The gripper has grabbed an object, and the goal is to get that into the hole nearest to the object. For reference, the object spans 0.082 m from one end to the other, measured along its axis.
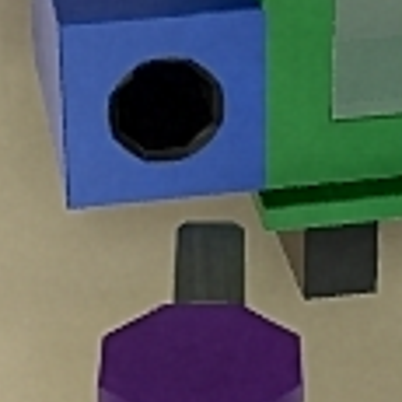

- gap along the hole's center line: 34.4 mm
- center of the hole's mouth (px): (166, 110)
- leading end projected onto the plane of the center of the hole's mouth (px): (164, 111)
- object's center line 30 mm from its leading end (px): (208, 390)
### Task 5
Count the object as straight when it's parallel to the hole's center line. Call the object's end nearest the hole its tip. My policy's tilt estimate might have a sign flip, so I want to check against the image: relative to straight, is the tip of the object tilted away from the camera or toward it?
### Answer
The tip is tilted away from the camera.
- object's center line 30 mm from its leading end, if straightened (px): (261, 391)
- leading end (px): (210, 243)
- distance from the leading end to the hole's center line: 0.3 mm
